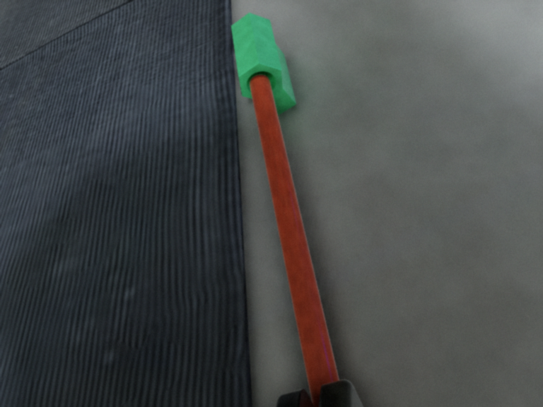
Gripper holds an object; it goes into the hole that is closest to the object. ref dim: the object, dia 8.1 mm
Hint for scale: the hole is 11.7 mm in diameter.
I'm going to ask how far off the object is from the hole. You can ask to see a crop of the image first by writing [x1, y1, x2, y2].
[200, 50, 300, 150]
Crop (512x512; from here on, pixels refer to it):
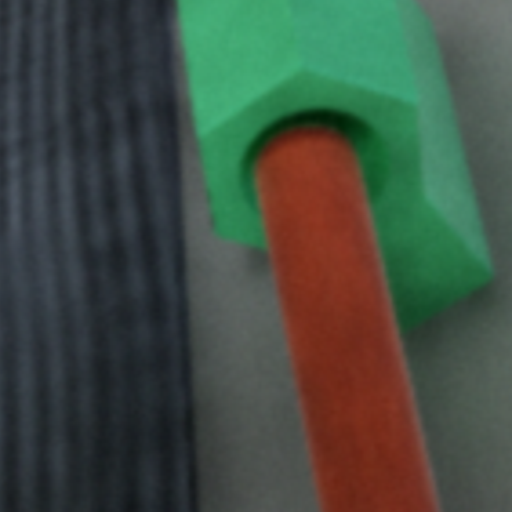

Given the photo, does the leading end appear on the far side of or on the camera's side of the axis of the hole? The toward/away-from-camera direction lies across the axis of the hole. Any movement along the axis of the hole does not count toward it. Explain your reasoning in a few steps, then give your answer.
Leading end at (305, 162), hole at (314, 171)
Gap along the axis ≈ 1.1 mm
Pushed straight in, it lands at (303, 153)
Its miss has a component of 19.5 px towards the camera
Scale that way ≈ 10.37 px/mm
Offset = 19.5 / 10.37 = 1.9 mm
So: camera's side

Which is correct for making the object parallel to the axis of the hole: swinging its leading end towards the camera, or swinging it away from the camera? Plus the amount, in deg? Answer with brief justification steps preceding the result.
If it were straight, the object would be seen about 39° from end-on
It's seen about 43° from end-on
Its back end leans 43 - 39 = 4° away from the camera, so its leading end points towards the camera
So: away, 4°

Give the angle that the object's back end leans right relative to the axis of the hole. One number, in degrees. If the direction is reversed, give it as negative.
1
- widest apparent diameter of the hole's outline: 151 px
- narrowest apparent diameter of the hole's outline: 120 px
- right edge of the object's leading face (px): (357, 152)
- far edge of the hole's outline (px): (325, 229)
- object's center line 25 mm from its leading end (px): (357, 405)
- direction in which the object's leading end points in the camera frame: [-0.16, -0.83, 0.53]
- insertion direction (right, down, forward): [-0.13, -0.80, 0.59]
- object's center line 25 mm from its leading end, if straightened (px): (347, 390)
